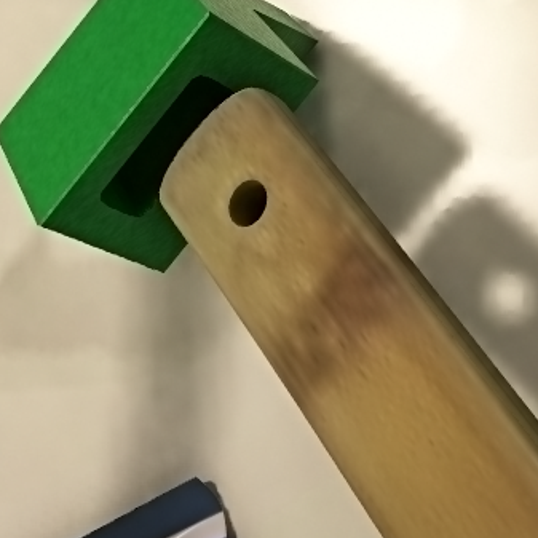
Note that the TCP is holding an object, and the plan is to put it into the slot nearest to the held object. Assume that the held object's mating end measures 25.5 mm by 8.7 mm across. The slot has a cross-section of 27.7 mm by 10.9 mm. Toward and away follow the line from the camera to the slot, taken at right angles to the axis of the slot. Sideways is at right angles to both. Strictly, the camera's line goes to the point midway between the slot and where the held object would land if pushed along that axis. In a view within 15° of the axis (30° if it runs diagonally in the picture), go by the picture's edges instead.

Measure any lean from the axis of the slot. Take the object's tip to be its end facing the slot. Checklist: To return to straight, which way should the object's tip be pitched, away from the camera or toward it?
The tip should be pitched 6° away from the camera.
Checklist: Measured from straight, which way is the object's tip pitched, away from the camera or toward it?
The tip is pitched 6° toward the camera.
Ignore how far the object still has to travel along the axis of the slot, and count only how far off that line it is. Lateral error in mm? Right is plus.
6.3 mm
